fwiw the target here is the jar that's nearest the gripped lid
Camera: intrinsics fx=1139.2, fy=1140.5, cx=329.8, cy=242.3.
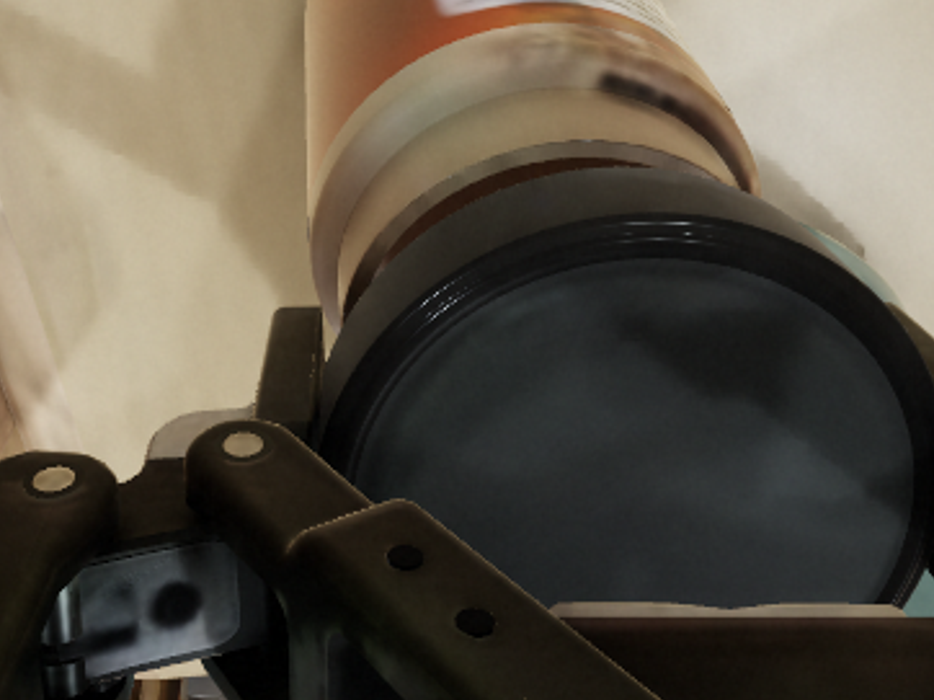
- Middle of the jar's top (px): (557, 328)
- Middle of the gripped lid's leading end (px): (598, 439)
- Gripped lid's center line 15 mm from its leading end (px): (624, 504)
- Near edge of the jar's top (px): (503, 150)
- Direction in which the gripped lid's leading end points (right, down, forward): [0.01, -0.35, 0.94]
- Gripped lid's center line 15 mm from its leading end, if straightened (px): (625, 529)
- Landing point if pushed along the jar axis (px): (557, 306)

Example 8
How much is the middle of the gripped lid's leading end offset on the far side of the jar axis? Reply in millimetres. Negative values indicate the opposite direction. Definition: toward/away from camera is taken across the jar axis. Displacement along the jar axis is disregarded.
-4

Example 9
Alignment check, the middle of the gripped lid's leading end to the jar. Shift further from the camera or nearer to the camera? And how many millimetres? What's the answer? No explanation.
Further, 4 mm

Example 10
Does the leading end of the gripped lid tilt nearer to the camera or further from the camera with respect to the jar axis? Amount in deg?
Further, 15°

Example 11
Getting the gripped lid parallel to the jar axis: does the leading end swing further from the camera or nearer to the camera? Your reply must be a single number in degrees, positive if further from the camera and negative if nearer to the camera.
-15
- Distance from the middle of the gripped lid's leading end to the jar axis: 4 mm
